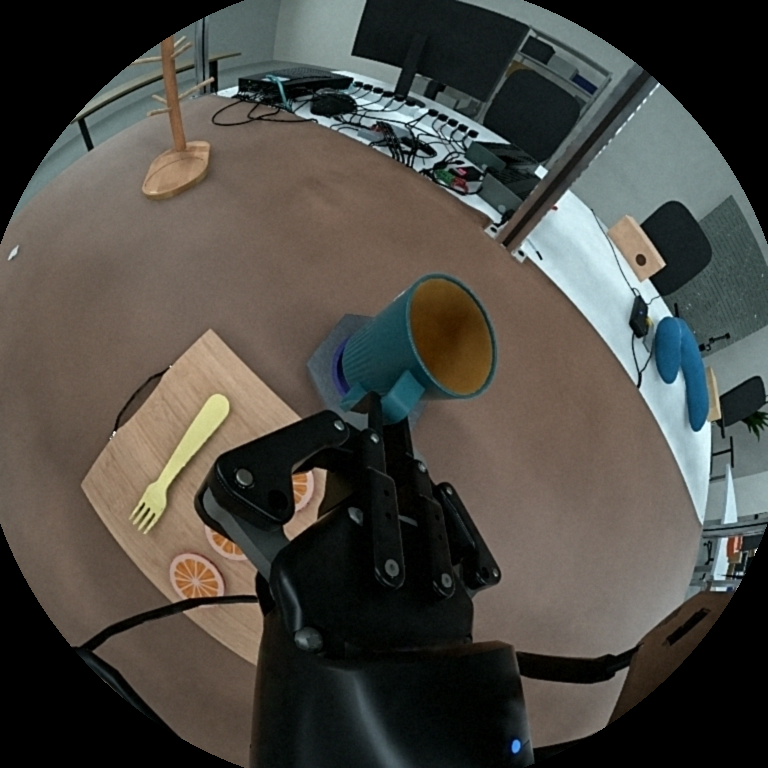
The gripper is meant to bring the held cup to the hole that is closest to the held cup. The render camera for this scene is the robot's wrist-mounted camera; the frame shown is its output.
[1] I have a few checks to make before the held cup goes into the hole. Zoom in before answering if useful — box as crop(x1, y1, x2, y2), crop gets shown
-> crop(300, 250, 490, 440)
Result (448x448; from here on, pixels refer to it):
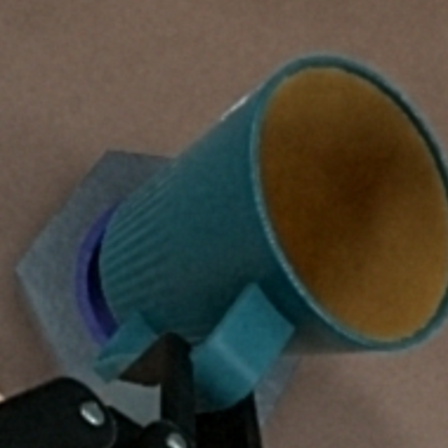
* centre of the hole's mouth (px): (181, 282)
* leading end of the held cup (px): (182, 273)
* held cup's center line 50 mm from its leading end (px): (264, 239)
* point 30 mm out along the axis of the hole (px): (199, 253)
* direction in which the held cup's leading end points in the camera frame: [-0.53, 0.16, 0.83]
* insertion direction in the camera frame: [-0.24, 0.30, 0.92]
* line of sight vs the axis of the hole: 24°
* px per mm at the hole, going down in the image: 2.4
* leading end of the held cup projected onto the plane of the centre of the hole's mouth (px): (174, 285)
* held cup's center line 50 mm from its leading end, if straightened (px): (218, 214)
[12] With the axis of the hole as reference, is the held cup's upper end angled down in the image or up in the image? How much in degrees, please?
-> down, 6°
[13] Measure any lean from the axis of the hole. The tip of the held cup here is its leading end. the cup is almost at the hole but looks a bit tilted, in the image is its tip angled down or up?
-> its tip is angled up.
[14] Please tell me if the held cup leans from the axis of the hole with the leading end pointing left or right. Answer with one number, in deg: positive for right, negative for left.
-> -18
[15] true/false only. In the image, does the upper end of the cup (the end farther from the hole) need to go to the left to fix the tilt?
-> true
